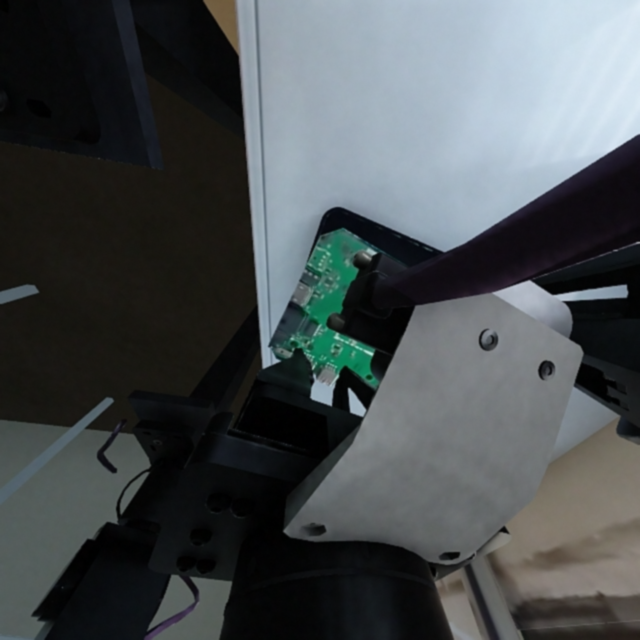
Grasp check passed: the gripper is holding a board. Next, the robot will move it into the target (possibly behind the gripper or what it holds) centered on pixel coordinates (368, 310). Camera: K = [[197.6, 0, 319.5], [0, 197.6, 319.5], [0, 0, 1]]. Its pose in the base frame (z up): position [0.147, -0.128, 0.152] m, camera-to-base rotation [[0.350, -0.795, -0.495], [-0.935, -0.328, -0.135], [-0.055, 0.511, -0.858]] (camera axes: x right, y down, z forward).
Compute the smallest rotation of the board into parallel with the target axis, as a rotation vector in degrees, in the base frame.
[-2, -9, 0]
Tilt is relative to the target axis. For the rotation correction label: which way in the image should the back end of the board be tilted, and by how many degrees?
Left, 7°
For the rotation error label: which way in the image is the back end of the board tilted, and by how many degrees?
Right, 7°
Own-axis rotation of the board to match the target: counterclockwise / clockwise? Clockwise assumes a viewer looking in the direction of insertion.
Counterclockwise
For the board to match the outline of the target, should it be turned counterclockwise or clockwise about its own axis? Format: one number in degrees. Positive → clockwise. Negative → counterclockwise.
-7
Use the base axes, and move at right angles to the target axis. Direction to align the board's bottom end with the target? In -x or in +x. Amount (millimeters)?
+x, 10 mm
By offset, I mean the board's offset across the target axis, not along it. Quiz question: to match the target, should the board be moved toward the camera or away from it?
Toward it
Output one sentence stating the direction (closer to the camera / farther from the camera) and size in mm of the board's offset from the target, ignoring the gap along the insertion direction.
The board is 4 mm farther from the camera.
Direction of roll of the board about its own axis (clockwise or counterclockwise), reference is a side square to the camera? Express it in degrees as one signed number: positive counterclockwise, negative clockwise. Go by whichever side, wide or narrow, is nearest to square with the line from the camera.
36
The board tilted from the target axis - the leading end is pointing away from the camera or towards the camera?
Away
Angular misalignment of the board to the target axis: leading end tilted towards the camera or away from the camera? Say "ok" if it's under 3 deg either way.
Away
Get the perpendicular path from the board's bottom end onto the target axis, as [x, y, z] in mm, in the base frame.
[10.5, -6.0, 0.0]
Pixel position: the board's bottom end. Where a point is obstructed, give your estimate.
[356, 325]
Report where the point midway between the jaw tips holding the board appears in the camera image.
[319, 363]
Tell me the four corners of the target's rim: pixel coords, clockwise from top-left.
[328, 204], [480, 270], [393, 376], [282, 340]
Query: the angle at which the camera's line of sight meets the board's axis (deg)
28 deg
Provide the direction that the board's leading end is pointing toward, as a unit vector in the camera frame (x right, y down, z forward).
[-0.03, -0.39, 0.92]
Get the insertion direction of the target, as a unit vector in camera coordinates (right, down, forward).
[0.06, -0.51, 0.86]
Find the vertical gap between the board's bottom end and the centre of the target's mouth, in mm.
11 mm
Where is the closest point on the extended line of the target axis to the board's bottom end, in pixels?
[370, 317]
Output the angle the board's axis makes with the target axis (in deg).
9 deg
